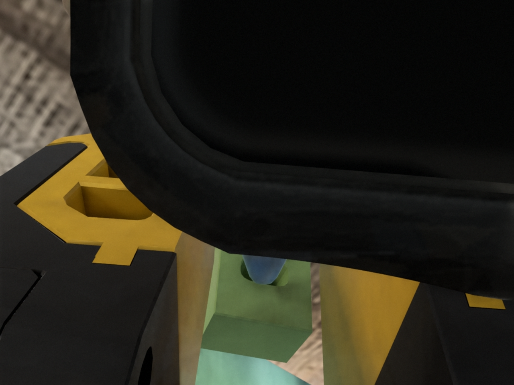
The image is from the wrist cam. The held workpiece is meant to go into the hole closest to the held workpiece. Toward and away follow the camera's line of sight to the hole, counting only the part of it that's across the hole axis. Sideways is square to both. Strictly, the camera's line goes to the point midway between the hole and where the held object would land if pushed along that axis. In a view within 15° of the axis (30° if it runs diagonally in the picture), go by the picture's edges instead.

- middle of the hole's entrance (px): (264, 271)
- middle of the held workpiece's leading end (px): (262, 280)
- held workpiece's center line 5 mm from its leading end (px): (263, 269)
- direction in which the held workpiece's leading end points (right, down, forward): [-0.04, 0.70, 0.72]
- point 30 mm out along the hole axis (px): (303, 205)
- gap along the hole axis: 0.45 cm
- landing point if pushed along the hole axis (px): (257, 289)
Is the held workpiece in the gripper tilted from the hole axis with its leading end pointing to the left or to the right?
right
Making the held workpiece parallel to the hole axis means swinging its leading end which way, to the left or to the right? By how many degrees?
15° left
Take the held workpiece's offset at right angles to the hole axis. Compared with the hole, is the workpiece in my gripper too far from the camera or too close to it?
It's too close to the camera.
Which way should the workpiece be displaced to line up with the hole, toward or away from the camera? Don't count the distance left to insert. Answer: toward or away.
away
